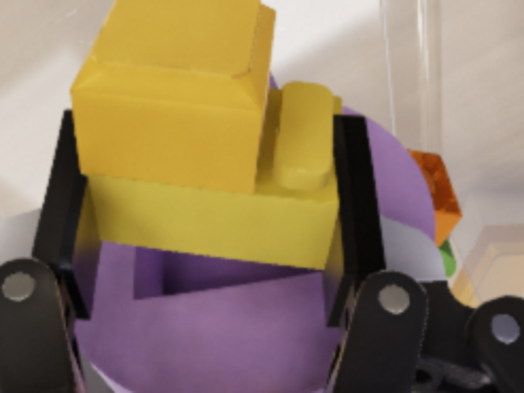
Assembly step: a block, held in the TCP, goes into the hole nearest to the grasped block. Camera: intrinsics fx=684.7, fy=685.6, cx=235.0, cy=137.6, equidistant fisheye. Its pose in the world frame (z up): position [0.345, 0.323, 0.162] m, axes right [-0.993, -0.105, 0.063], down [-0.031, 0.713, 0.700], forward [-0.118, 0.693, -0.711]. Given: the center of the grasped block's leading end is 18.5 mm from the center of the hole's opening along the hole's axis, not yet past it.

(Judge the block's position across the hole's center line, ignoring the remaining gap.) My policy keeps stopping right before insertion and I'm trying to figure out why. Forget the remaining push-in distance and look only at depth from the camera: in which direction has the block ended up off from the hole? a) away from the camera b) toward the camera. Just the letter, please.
b
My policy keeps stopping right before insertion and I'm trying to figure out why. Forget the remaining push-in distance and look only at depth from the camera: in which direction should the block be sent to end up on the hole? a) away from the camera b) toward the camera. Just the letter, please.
a
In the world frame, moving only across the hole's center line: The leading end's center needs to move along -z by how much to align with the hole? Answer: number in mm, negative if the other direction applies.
6.8
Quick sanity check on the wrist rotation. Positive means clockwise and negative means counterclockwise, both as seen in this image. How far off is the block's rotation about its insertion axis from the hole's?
10°
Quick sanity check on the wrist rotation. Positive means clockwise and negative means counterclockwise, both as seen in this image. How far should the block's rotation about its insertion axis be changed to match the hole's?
-10°
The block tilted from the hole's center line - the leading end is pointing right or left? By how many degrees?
15° left
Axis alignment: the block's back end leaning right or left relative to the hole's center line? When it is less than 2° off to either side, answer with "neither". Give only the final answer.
right
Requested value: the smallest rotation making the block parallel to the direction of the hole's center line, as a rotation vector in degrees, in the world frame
[-3, -1, 15]
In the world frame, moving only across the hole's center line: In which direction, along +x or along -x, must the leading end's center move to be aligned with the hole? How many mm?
0.7 mm -x
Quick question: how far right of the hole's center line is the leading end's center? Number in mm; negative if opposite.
-2.1
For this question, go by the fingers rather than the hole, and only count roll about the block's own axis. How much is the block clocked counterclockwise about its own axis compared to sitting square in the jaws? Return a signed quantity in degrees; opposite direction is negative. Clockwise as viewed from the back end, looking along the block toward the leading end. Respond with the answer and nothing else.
-6
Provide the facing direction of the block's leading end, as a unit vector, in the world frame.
[-0.05, 1.00, 0.05]
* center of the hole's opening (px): (235, 225)
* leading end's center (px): (217, 198)
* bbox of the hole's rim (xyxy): [132, 155, 351, 300]
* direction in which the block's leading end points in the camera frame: [-0.06, 0.75, 0.66]
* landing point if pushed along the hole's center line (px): (234, 248)
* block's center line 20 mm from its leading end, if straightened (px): (195, 133)
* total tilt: 15°
